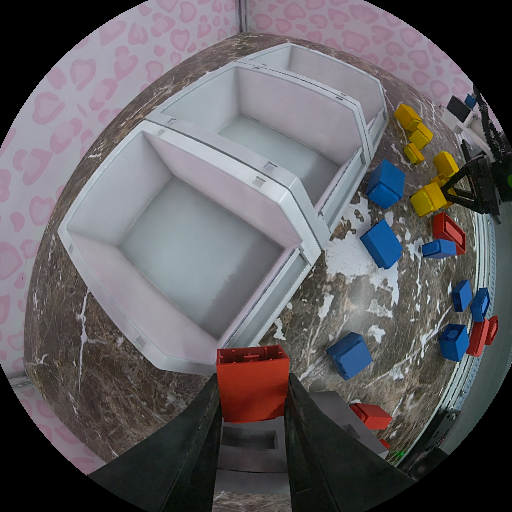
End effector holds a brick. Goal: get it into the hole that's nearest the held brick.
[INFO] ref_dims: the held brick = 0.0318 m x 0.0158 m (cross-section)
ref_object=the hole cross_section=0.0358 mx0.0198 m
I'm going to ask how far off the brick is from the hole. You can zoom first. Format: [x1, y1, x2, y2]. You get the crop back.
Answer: [170, 320, 330, 480]
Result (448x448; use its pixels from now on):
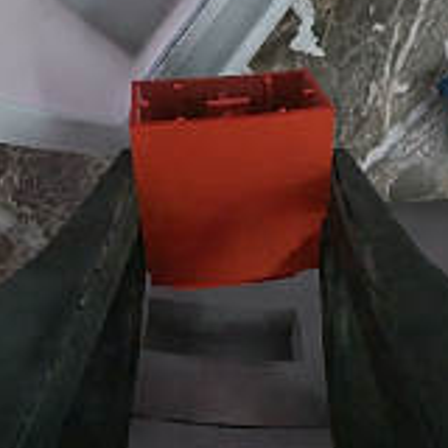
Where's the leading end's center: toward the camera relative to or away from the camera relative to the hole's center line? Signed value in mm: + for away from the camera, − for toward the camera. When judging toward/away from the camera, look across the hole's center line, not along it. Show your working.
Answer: Leading end at (232, 268), hole at (221, 330)
Gap along the axis ≈ 24.8 mm
Pushed straight in, it lands at (222, 346)
Its miss has a component of 15.6 px toward the camera
Scale that way ≈ 2.75 px/mm
Offset = 15.6 / 2.75 = 5.7 mm
Final answer: -5.7
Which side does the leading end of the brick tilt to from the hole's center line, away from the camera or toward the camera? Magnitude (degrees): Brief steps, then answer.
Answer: If it were straight, the brick would be seen about 53° from end-on
It's seen about 42° from end-on
Its back end leans 53 - 42 = 11° toward the camera, so its leading end points away from the camera
Final answer: Away, 11 degrees
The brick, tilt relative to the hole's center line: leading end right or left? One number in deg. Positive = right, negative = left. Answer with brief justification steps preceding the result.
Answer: Leading end at (232, 268)
30 mm back along its center line: (229, 158)
If it were straight, that would be at (248, 144)
The difference has a component of 16.6 px left
At about 5.65 px/mm, that's 16.6 / 5.65 = 2.9 mm
Its back end leans asin(2.9 / 30) = 6° that way, so its leading end points right
Final answer: 6
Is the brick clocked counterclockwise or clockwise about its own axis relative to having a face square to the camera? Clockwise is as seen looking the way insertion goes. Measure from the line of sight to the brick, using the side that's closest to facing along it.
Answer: Counterclockwise
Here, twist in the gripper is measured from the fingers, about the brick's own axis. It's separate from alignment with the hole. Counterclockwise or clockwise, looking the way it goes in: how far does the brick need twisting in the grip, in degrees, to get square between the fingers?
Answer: clockwise, 10 degrees
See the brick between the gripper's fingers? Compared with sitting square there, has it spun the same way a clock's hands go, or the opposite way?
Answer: It has spun the opposite way to a clock's hands, by 10°.
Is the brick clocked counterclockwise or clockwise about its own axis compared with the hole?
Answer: Counterclockwise
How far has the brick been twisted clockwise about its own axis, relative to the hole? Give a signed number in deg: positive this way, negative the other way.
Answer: -10
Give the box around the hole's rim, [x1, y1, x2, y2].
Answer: [134, 296, 305, 361]
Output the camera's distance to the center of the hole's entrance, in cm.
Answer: 13.9 cm
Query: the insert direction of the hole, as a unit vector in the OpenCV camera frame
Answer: [-0.10, 0.98, -0.18]
